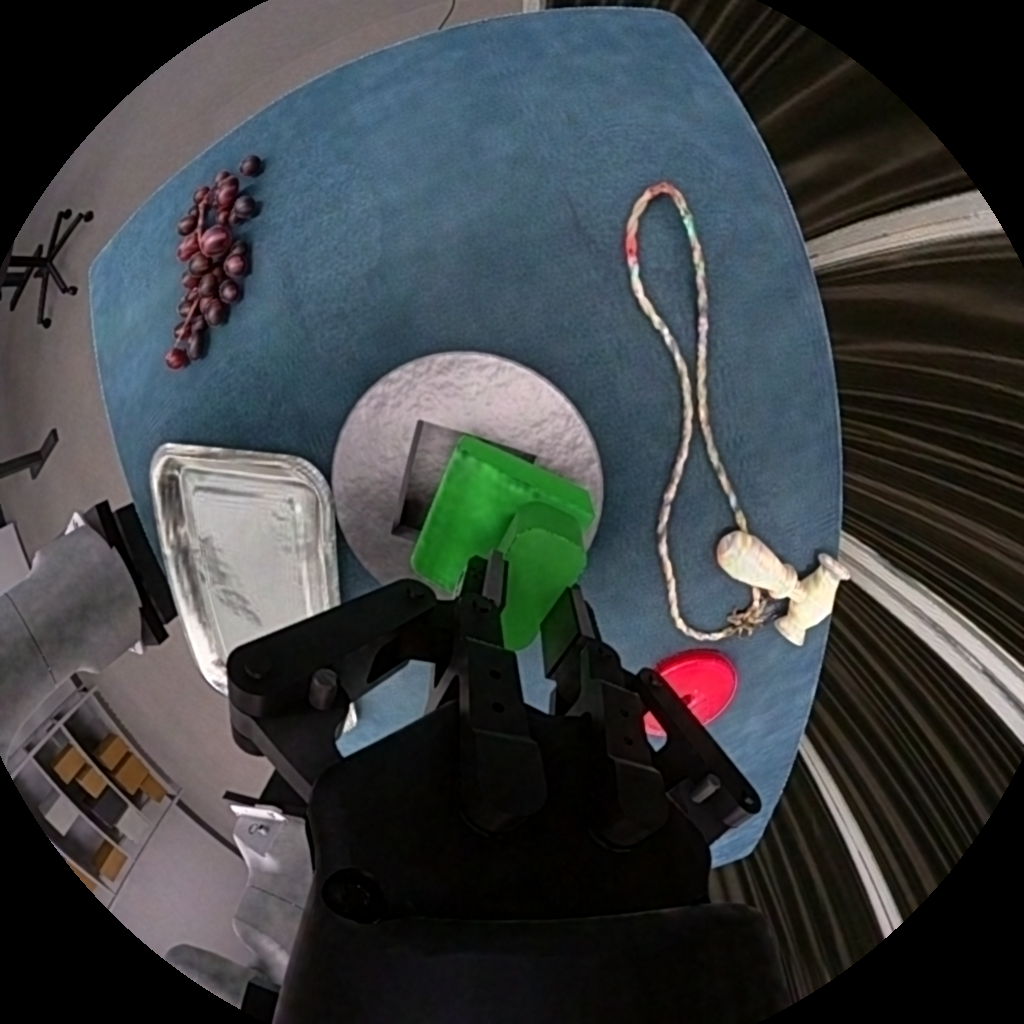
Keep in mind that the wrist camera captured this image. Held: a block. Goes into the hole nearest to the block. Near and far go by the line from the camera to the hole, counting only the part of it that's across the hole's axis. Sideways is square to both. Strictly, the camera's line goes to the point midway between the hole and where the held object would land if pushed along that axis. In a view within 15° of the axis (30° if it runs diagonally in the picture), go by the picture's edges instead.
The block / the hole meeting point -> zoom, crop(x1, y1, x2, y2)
crop(240, 330, 670, 760)
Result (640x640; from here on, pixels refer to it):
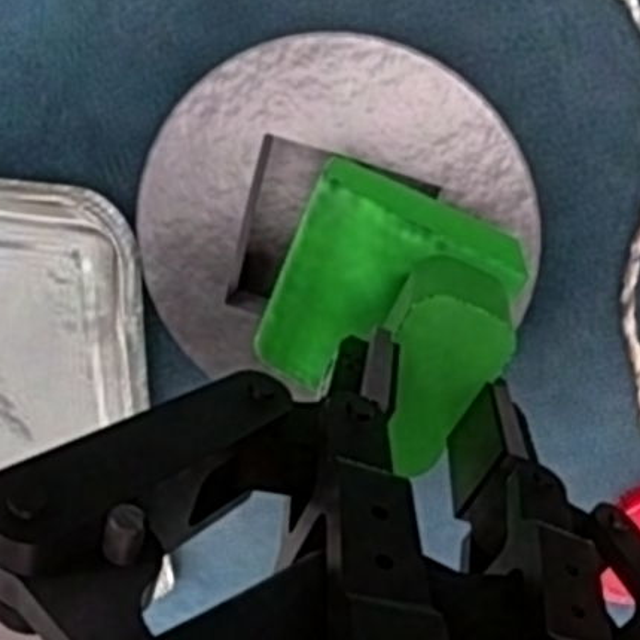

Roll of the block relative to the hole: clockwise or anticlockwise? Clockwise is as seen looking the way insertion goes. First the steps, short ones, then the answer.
Across its leading end, its midline runs from (296, 242) to (472, 319)
Matched to the hole, that would run from (293, 253) to (477, 310)
So it's rolled about 7° clockwise
Final answer: clockwise

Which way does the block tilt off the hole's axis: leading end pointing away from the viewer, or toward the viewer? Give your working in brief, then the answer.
If it were straight, the block would be seen about 20° from end-on
It's seen about 28° from end-on
Its back end leans 28 - 20 = 8° away from the viewer, so its leading end points toward the viewer
Final answer: toward

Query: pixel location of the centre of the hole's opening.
(327, 248)

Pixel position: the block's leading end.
(385, 281)

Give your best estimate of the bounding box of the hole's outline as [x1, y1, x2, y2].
[224, 131, 445, 355]

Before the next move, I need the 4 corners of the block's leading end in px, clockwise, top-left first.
(334, 152), (520, 239), (429, 388), (265, 319)

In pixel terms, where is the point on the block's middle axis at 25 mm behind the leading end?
(377, 321)

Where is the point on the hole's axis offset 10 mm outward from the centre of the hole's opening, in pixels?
(323, 256)

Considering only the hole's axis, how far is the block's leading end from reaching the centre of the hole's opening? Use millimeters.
24.2 mm

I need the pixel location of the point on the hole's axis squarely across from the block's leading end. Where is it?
(315, 270)

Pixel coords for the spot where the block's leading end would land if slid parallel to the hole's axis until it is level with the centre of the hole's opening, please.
(390, 259)

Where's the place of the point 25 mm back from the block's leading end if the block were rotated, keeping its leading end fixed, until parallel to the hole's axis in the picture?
(380, 311)
